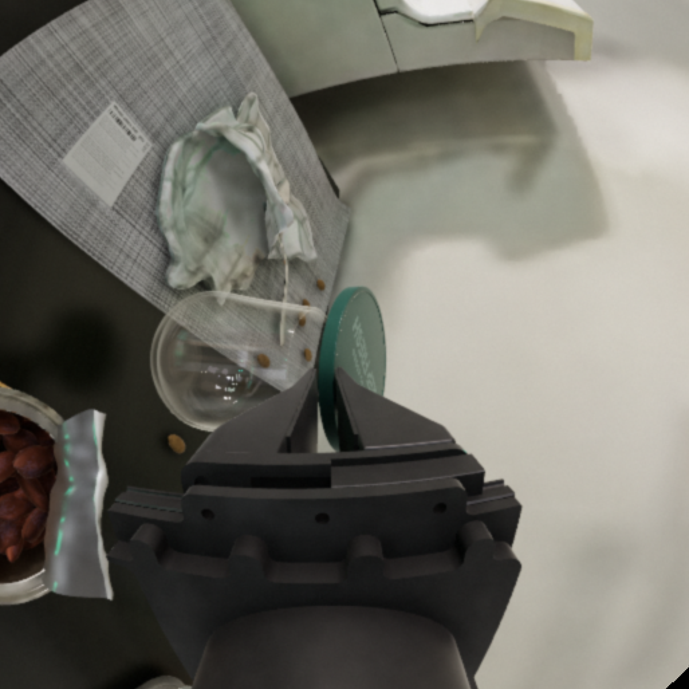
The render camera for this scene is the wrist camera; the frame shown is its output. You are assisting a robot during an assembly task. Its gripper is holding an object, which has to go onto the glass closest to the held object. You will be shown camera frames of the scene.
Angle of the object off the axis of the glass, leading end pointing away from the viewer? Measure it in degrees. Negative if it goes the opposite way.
1

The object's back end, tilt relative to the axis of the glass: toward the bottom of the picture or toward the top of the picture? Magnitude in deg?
Down, 1°

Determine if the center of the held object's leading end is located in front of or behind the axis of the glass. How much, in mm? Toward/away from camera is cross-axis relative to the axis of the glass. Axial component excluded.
In front, 5.9 mm

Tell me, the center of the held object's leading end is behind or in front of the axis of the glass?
In front

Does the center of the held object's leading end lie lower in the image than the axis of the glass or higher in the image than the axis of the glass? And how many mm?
0.0 mm

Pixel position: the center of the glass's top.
[316, 369]

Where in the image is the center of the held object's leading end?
[353, 370]

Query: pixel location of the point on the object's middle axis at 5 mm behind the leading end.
[362, 371]

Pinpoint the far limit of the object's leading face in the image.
[375, 371]

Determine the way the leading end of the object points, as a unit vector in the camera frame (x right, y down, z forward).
[-0.91, 0.01, 0.42]

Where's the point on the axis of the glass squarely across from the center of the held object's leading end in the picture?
[356, 370]

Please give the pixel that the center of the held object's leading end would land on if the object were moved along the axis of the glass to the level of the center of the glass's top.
[311, 368]
